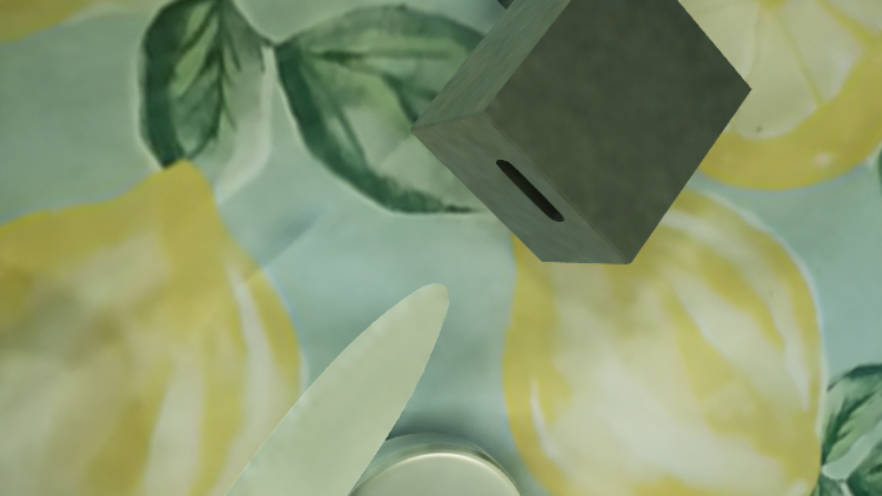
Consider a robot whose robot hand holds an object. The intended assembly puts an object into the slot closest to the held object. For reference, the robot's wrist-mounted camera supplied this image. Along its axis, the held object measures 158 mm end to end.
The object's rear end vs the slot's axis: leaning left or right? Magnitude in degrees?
0°
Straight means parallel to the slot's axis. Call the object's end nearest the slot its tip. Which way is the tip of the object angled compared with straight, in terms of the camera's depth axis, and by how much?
Away from the camera, 12°
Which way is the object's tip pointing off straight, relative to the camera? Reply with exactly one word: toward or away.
away
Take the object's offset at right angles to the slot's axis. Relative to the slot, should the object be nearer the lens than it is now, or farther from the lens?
Farther
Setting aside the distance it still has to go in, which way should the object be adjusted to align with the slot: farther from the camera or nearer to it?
Farther
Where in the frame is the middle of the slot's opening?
(530, 191)
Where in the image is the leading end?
(442, 286)
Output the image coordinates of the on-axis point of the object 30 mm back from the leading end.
(310, 463)
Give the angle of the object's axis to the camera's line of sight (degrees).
63°
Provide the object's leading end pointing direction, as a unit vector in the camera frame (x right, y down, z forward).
[0.53, -0.69, 0.48]
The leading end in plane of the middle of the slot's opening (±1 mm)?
no
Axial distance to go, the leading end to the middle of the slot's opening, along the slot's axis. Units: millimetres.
19.5 mm
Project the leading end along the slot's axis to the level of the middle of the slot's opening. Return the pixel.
(524, 178)
